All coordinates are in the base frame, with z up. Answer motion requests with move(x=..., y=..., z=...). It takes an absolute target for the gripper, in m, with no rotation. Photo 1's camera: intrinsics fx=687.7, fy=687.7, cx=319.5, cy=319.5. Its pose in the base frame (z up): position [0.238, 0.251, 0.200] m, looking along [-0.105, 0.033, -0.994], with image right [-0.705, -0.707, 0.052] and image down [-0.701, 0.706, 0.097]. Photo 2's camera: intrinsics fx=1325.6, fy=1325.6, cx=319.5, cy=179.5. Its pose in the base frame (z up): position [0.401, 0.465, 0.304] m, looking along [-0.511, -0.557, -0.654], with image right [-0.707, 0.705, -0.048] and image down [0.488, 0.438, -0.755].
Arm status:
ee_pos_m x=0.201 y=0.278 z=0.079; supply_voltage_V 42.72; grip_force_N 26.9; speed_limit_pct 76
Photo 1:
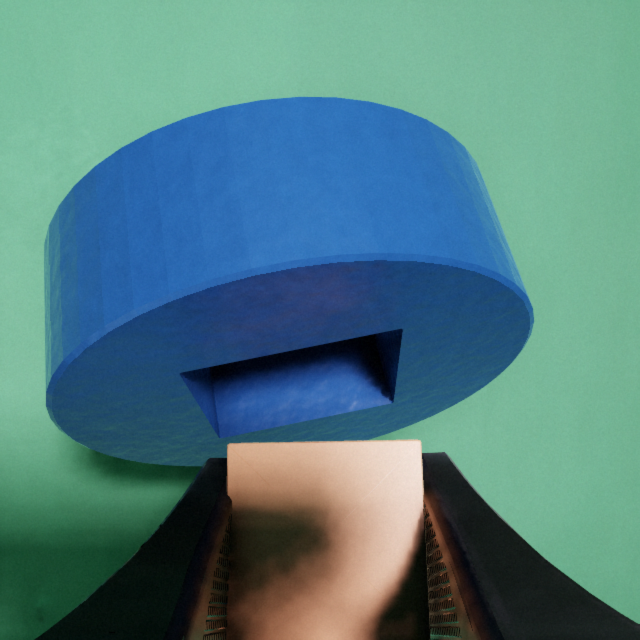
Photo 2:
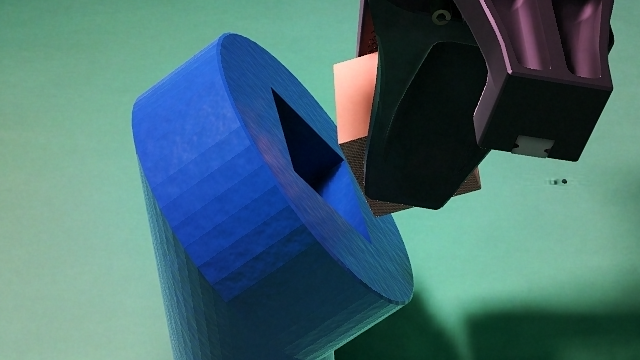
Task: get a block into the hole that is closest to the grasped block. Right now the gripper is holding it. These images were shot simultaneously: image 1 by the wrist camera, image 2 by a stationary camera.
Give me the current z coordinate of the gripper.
0.079 m
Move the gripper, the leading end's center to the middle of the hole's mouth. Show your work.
Now at x=0.201 y=0.278 z=0.079
Move by x=0.010 y=-0.003 z=-0.004
x: 0.201 + 0.010 = 0.211
y: 0.278 - 0.003 = 0.275
z: 0.079 - 0.004 = 0.075
Final answer: move(x=0.211, y=0.275, z=0.075)
